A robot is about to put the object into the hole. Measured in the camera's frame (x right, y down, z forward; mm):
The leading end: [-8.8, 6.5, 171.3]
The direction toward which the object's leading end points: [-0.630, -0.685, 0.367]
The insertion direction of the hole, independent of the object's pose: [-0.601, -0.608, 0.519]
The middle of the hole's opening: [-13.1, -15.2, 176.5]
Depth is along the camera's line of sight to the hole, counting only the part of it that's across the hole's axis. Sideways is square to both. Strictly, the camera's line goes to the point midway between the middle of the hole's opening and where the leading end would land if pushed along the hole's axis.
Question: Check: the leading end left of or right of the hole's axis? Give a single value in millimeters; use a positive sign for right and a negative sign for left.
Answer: -12.0

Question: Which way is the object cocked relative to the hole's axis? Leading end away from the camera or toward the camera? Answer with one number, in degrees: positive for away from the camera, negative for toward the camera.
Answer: -10

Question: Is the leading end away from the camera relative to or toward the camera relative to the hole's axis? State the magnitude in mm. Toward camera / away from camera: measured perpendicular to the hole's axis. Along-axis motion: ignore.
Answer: 5.5 mm away
